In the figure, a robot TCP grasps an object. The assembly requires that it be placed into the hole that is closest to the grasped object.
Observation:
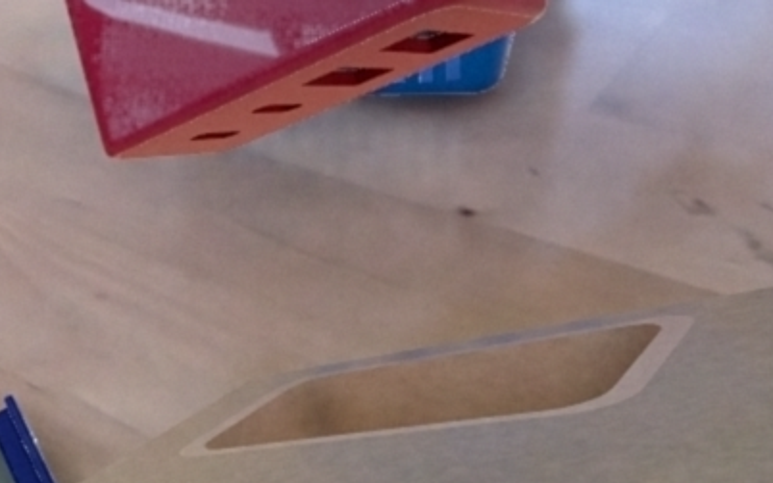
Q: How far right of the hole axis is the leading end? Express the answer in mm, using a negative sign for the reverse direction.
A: -2.8
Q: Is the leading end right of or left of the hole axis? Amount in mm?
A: 2.8 mm left
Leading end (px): (312, 93)
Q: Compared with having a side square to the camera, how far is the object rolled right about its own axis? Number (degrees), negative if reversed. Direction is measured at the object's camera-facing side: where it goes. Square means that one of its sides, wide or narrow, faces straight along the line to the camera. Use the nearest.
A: -29.3
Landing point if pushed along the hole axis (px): (391, 389)
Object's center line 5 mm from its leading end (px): (301, 48)
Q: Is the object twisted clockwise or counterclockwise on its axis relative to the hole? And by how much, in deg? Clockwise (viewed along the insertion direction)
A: 1.5 deg clockwise
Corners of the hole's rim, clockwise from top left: (189, 453), (302, 379), (671, 318), (599, 404)
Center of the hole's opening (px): (417, 389)
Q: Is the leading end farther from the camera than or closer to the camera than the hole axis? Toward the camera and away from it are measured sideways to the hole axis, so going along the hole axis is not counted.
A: Farther
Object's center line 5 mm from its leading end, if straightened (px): (300, 48)
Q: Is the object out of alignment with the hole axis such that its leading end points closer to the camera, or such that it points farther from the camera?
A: Closer
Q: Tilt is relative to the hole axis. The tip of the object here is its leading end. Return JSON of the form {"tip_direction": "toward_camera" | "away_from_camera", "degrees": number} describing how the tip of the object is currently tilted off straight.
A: {"tip_direction": "toward_camera", "degrees": 6.9}
